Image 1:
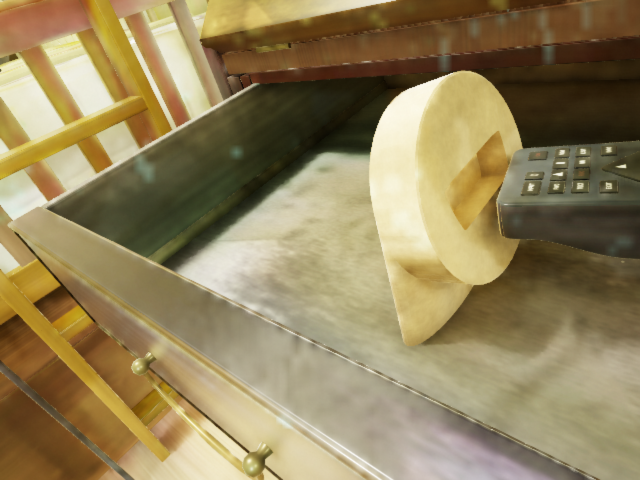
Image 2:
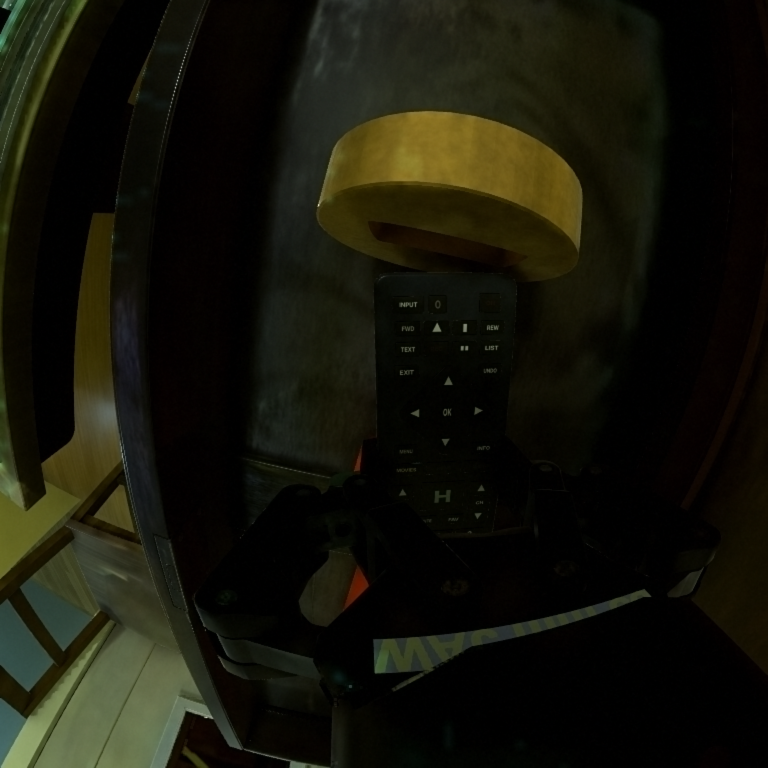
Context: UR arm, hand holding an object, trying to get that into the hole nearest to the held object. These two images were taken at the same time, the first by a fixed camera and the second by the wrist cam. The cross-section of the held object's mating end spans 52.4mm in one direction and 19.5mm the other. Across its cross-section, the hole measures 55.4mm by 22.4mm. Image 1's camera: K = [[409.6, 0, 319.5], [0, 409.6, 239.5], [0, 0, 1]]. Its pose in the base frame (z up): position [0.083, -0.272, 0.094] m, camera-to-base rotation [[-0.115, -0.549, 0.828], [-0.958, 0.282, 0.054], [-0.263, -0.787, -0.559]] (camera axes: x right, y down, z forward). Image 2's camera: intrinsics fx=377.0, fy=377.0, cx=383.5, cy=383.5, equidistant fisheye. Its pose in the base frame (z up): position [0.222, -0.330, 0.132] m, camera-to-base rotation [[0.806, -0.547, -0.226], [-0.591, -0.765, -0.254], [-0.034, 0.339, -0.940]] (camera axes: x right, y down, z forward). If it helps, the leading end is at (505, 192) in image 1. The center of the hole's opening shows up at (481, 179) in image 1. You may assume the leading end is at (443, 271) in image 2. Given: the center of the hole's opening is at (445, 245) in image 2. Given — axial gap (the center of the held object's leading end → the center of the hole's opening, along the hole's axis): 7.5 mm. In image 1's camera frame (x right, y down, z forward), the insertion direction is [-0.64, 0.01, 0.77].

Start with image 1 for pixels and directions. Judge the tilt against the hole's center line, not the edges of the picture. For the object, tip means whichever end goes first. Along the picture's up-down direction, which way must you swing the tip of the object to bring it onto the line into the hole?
Downward
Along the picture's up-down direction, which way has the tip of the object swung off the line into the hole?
Upward
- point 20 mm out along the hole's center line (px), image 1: (528, 172)
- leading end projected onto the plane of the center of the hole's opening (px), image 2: (446, 252)
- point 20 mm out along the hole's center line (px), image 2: (436, 298)
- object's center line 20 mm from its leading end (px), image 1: (558, 191)
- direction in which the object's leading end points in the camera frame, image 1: [-0.83, -0.04, 0.56]
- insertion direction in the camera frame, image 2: [0.18, -0.98, -0.08]
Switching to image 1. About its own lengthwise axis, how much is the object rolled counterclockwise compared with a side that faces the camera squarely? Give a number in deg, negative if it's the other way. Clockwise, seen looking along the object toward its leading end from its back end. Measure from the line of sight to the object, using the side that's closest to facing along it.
+29
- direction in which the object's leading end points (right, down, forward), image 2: [-0.02, -0.96, -0.28]
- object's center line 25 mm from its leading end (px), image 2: (443, 337)
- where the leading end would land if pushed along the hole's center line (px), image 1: (489, 194)
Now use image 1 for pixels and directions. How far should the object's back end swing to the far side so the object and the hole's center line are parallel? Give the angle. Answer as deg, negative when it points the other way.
-16
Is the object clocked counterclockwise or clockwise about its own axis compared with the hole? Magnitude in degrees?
2° clockwise
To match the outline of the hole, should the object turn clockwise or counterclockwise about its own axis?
counterclockwise
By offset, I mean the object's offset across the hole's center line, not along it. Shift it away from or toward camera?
Toward
